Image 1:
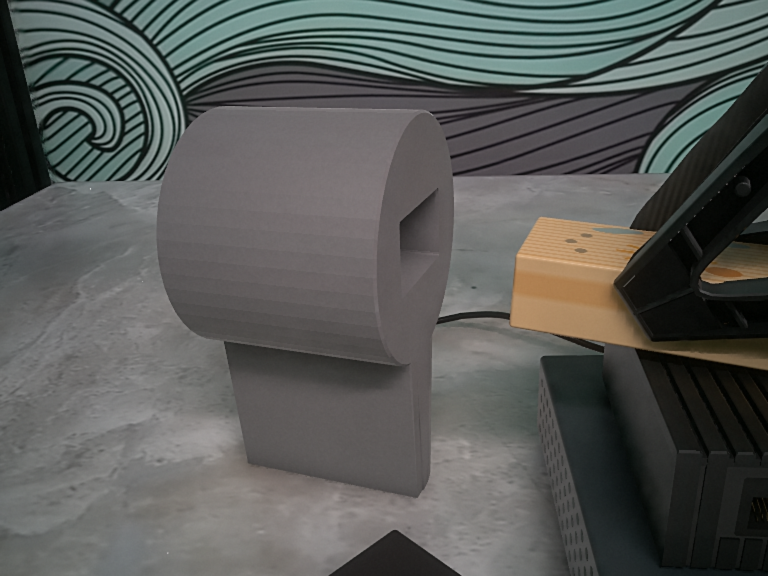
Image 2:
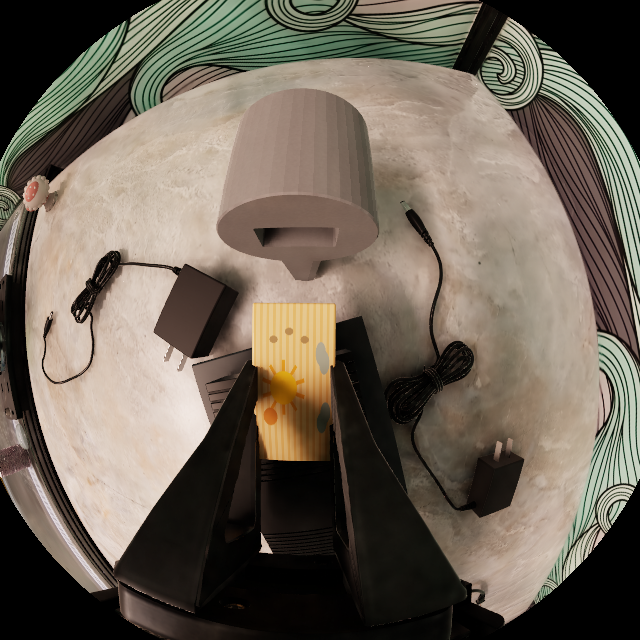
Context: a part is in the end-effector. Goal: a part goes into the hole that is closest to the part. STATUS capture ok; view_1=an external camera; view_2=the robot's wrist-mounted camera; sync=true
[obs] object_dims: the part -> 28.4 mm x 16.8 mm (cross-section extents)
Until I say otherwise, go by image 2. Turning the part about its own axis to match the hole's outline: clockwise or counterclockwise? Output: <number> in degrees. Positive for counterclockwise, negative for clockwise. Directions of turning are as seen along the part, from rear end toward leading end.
1
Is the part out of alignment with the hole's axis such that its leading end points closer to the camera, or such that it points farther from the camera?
Closer
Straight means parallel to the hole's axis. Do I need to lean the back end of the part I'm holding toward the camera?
Yes.
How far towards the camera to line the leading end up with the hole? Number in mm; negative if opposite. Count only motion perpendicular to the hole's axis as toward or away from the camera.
5
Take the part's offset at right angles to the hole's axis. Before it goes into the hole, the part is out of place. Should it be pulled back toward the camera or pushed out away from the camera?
Pulled back
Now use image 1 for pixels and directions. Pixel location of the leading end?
(524, 268)
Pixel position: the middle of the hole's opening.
(421, 240)
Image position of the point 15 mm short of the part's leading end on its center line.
(592, 278)
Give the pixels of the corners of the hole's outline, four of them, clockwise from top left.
(399, 222), (438, 187), (439, 255), (401, 299)
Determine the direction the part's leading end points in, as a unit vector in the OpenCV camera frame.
[-0.94, -0.15, 0.32]
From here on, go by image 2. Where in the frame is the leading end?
(295, 304)
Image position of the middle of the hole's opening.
(297, 237)
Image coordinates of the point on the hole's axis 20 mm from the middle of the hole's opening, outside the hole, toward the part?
(295, 290)
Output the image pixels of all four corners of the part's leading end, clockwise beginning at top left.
(252, 302), (336, 303), (332, 306), (262, 306)
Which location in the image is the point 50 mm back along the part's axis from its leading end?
(295, 433)
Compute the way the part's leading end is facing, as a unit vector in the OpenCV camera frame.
[0.01, -1.00, 0.02]
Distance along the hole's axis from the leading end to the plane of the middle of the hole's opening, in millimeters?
24 mm
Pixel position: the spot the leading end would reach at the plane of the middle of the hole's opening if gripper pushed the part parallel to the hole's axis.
(297, 242)
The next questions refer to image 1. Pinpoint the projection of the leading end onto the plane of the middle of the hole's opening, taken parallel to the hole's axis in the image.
(420, 259)
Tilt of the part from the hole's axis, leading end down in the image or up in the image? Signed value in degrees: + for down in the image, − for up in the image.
-3
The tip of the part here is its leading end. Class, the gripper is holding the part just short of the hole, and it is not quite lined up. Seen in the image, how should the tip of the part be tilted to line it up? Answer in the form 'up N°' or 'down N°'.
down 3°
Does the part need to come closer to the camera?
Yes.
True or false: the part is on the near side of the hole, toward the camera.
False
